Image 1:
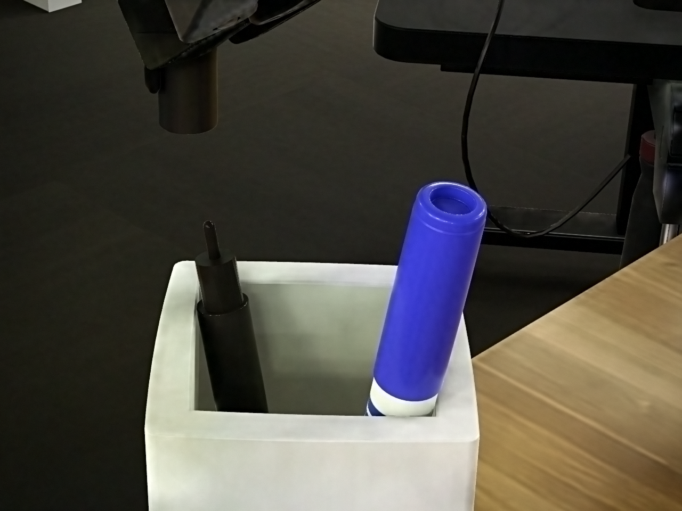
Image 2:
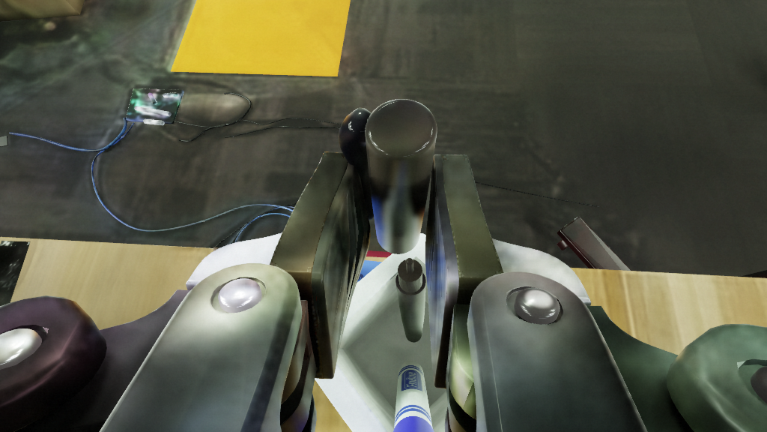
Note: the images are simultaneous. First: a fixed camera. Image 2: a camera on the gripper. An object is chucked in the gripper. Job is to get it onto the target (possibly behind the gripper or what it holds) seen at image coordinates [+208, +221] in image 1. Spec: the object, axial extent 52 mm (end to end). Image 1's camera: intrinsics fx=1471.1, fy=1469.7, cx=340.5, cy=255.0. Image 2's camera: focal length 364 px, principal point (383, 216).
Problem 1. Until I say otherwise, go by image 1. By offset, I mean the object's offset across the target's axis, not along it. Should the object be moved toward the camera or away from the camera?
away from the camera

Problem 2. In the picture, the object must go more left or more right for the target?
More right
